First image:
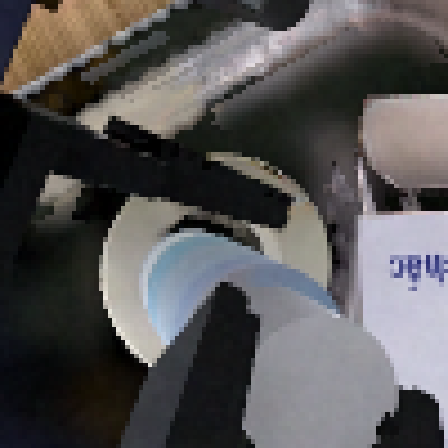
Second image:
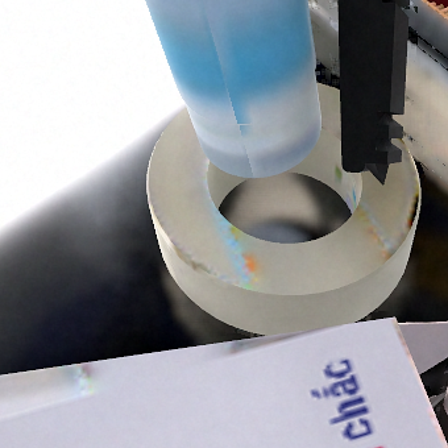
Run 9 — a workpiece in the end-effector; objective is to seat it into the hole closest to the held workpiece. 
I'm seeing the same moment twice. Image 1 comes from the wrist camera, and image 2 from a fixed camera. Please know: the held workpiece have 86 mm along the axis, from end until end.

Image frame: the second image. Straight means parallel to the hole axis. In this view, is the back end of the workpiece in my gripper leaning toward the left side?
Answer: Yes

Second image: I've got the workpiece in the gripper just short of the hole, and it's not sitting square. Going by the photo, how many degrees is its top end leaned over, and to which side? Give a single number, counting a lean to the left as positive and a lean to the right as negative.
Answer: 7°

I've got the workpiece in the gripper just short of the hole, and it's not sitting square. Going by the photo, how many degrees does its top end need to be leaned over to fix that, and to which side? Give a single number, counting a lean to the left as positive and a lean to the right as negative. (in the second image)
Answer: -7°

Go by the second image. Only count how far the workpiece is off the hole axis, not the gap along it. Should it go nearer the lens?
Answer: Yes

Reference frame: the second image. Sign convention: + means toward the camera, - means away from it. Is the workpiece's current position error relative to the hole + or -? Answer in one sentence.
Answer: The error is -.

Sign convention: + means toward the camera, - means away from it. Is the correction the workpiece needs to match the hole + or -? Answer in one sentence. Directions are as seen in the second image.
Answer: The correction is +.

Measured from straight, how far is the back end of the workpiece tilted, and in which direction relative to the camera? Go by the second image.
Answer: 2°, toward the camera

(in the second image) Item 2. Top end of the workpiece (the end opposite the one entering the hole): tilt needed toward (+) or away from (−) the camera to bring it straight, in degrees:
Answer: -2°

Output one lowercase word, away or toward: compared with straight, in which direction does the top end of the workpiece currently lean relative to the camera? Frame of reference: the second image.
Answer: toward

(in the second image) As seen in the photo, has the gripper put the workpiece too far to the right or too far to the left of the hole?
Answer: It has put it too far to the left.

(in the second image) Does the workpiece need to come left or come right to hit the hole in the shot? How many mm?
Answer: Right, 4.0 mm

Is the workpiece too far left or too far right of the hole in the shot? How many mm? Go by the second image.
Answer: Left, 4.0 mm
